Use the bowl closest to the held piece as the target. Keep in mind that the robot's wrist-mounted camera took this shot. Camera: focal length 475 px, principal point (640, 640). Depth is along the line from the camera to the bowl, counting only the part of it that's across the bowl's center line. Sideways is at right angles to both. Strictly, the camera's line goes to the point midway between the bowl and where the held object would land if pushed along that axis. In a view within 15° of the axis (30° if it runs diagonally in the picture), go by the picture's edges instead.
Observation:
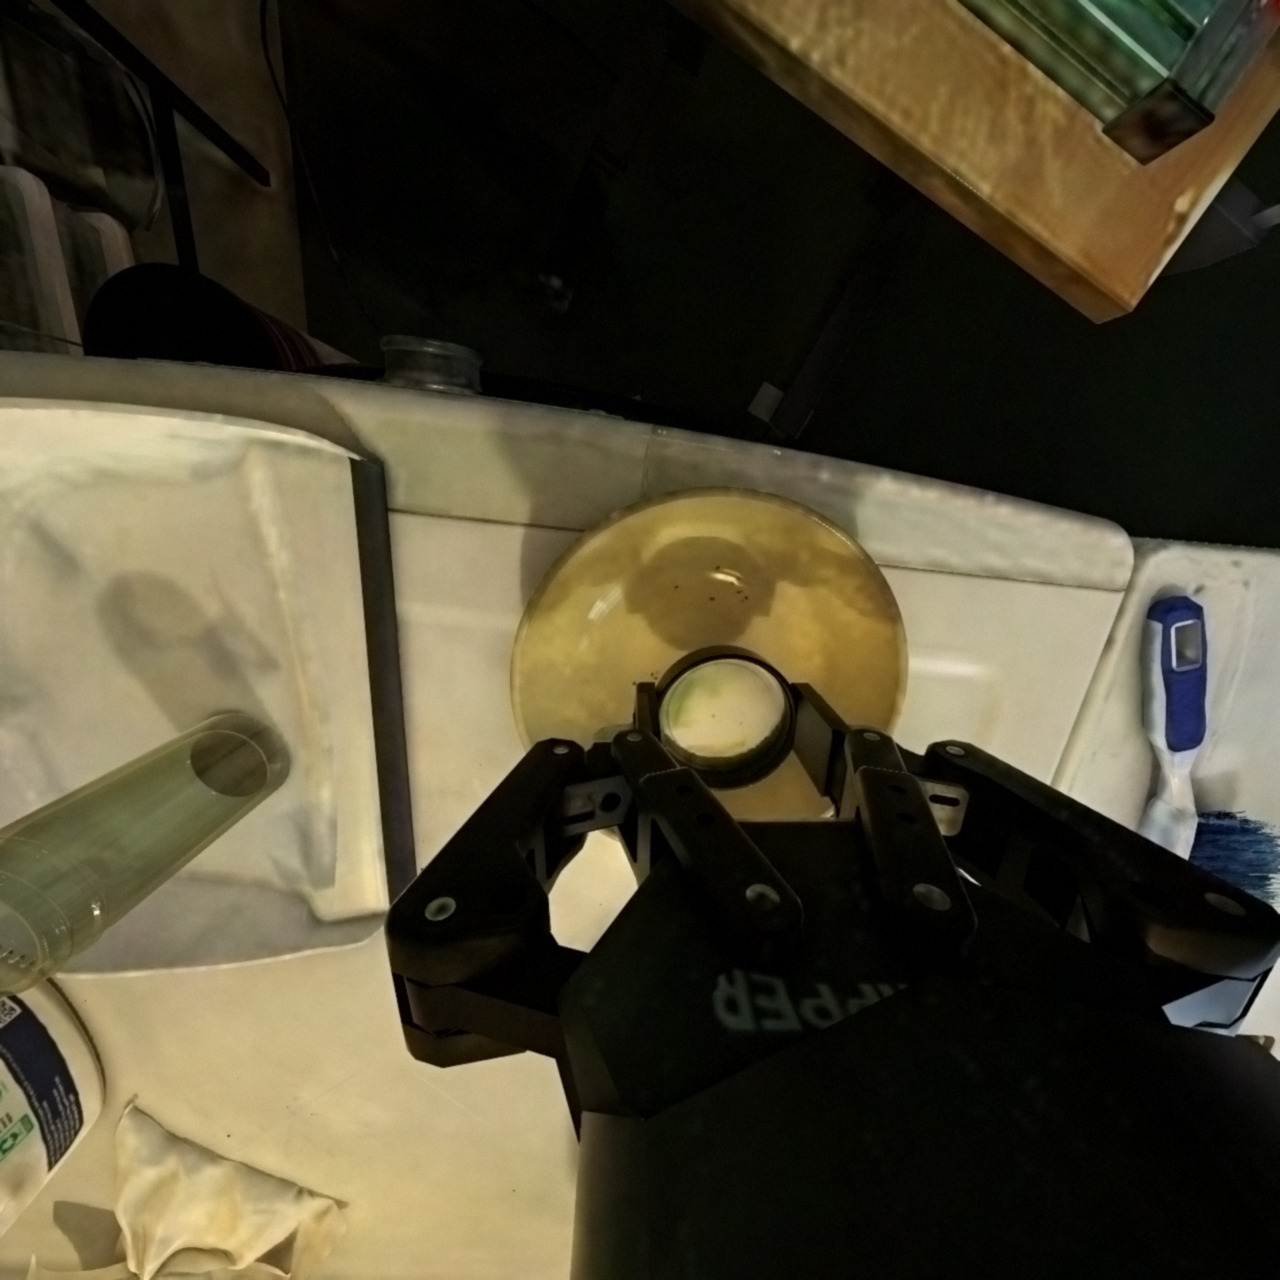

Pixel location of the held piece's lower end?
(719, 710)

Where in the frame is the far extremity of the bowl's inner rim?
(768, 842)

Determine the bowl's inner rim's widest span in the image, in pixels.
384

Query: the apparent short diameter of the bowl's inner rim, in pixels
353

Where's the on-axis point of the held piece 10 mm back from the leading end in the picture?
(724, 722)

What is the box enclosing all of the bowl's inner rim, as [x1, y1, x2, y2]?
[519, 495, 899, 853]

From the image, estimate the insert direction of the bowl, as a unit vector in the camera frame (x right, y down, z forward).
[-0.01, -0.27, 0.96]

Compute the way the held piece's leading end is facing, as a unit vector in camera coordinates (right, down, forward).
[-0.03, -0.27, 0.96]

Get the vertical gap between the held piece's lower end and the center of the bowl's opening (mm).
2.3

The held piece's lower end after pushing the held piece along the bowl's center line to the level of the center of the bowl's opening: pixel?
(717, 707)

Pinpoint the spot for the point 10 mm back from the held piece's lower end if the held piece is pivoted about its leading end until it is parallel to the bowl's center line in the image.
(723, 722)

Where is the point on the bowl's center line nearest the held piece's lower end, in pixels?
(710, 696)

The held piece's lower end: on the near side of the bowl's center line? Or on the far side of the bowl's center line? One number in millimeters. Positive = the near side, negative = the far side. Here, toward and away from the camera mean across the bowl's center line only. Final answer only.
-6.4
